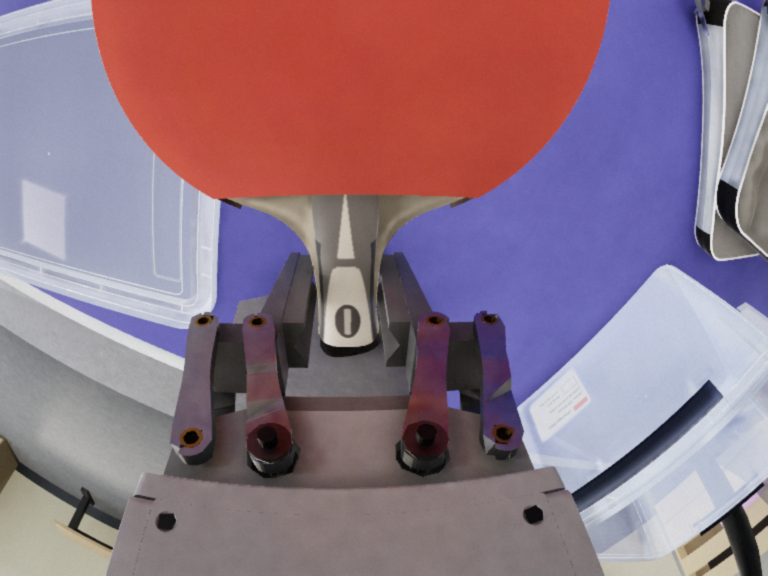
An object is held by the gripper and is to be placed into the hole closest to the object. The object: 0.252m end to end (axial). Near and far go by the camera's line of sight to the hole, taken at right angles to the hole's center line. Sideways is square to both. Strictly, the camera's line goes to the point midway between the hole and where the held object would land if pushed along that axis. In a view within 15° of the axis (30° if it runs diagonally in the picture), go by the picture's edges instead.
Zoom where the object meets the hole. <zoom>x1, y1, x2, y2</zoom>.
<zoom>170, 180, 420, 430</zoom>
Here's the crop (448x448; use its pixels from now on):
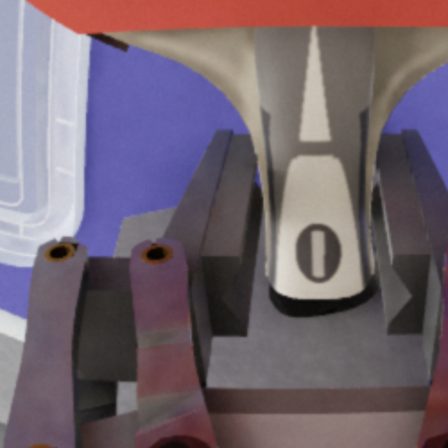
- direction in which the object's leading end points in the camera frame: [-0.06, 0.62, 0.78]
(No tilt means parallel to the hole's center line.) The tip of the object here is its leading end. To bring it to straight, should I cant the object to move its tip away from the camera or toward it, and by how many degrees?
Tip toward the camera, 12.1°
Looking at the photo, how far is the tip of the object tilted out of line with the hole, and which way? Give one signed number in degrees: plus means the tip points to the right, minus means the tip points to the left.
-11.7°
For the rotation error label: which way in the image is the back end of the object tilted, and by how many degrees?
Right, 11.7°
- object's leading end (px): [319, 268]
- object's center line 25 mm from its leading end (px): [318, 222]
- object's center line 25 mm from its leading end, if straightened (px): [296, 216]
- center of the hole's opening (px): [325, 279]
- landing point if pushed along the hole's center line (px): [325, 280]
